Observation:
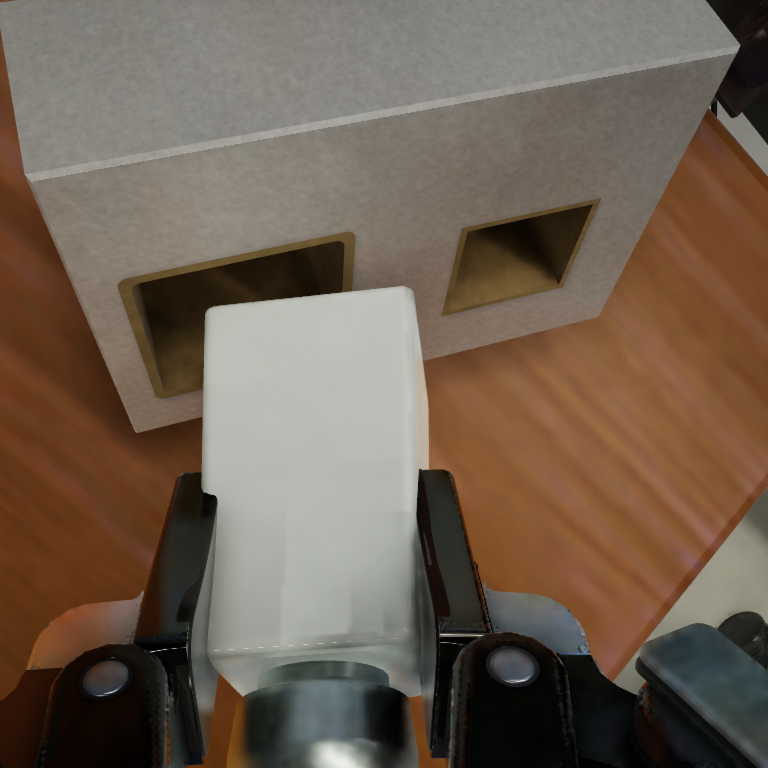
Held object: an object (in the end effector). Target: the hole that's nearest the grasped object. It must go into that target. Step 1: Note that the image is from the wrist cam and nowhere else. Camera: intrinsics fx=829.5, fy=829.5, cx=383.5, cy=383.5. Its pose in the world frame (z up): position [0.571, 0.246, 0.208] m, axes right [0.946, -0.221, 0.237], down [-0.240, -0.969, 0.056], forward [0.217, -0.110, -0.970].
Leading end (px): (325, 356)
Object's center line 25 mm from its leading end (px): (324, 477)
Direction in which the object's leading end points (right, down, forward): [-0.04, -0.82, 0.58]
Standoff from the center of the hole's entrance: 10 mm
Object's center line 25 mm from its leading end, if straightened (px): (367, 478)
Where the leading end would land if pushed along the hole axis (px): (309, 310)
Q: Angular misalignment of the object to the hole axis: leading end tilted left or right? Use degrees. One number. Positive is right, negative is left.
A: 16
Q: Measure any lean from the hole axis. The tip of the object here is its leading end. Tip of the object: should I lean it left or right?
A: Left.
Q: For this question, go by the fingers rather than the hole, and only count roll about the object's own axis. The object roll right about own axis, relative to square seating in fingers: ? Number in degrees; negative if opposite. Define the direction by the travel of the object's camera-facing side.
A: -9
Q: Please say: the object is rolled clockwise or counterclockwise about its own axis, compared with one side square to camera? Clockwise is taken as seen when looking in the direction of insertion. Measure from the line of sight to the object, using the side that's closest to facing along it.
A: Counterclockwise
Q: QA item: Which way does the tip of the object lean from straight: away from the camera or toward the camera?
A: The tip leans 8° away from the camera.
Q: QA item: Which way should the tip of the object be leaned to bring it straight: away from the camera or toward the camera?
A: The tip should be leaned 8° toward the camera.
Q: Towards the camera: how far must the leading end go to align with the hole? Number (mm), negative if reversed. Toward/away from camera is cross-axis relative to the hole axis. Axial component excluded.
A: 2
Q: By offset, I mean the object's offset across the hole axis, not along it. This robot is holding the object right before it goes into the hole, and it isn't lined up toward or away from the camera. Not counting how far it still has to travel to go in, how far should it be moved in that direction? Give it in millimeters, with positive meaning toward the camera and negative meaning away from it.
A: +2 mm
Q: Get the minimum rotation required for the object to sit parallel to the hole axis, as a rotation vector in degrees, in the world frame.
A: [6, 9, 14]
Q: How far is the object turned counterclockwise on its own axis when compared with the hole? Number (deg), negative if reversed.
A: 10
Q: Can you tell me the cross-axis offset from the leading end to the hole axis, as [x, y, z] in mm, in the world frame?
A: [-11.7, 0.4, 0.6]
